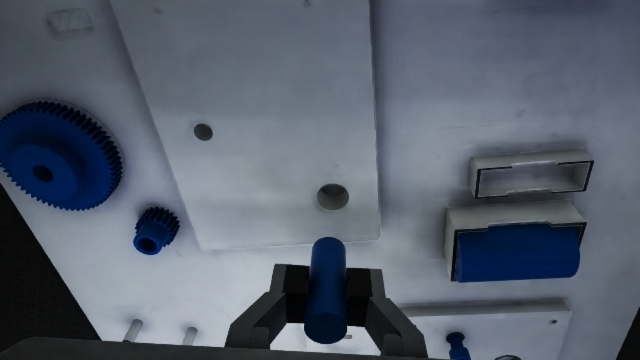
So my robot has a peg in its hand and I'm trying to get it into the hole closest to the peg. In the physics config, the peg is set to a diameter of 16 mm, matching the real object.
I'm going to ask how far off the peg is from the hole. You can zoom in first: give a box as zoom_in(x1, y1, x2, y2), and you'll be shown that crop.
zoom_in(190, 110, 440, 360)
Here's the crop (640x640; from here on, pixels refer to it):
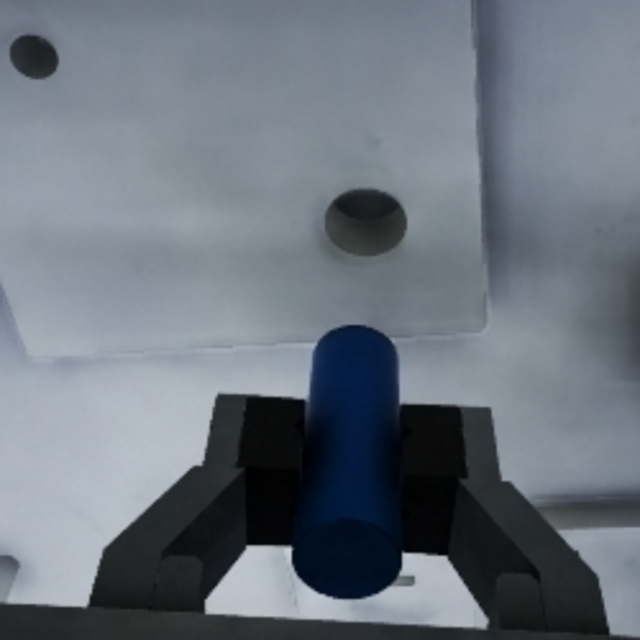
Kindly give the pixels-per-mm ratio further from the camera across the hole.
4.0
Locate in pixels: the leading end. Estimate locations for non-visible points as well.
(355, 359)
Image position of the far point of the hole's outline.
(364, 256)
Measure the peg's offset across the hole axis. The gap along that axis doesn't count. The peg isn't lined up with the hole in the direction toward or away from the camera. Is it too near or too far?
Too far
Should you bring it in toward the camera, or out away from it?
In toward the camera
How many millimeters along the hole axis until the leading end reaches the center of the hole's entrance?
29.9 mm
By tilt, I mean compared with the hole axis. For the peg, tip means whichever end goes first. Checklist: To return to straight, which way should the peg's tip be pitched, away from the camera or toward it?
The tip should be pitched 6.2° toward the camera.
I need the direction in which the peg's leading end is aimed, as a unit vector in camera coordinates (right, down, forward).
[0.05, -0.44, 0.90]
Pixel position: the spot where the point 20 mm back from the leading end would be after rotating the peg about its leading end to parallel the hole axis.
(352, 440)
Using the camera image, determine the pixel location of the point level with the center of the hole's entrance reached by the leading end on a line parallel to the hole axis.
(359, 262)
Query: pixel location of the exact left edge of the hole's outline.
(324, 222)
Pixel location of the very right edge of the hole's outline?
(406, 225)
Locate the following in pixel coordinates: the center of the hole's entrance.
(365, 223)
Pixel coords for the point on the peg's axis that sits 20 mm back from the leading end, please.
(352, 430)
